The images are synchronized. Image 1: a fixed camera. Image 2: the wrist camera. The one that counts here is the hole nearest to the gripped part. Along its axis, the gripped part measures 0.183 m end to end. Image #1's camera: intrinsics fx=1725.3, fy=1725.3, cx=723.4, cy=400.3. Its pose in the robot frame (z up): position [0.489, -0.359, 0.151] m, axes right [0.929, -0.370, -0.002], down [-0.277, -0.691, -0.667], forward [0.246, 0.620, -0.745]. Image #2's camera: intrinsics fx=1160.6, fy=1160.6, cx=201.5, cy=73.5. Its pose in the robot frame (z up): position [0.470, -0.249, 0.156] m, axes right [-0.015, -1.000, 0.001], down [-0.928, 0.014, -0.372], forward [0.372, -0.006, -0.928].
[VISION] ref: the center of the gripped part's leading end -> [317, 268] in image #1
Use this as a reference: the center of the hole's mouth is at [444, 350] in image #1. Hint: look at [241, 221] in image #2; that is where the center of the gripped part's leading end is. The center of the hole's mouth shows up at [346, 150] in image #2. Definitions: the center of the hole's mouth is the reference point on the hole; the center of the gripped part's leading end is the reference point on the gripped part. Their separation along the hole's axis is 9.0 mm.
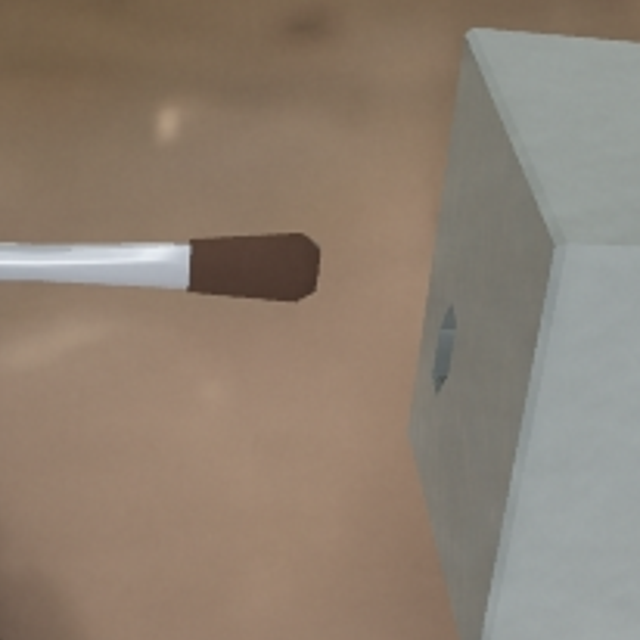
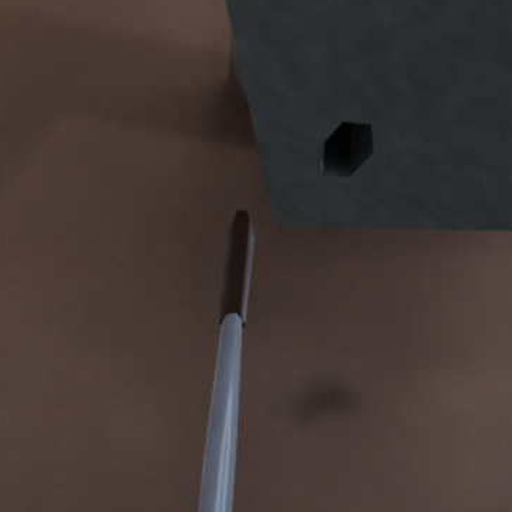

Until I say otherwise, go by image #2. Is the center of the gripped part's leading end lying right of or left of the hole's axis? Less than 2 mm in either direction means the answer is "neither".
Left
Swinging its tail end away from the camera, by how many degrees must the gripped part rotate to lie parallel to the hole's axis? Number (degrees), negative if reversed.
-1
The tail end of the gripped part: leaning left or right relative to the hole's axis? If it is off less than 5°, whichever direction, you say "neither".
neither
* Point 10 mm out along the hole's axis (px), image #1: [315, 347]
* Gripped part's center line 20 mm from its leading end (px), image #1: [52, 263]
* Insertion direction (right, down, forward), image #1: [0.93, 0.01, 0.36]
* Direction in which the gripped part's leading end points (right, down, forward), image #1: [0.93, -0.01, 0.36]
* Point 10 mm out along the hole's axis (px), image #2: [341, 243]
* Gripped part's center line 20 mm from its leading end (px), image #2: [221, 440]
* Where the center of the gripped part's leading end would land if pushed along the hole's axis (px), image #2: [250, 139]
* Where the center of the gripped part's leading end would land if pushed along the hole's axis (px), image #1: [429, 272]
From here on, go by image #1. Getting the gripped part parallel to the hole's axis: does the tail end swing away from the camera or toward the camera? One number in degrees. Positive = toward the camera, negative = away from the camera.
0
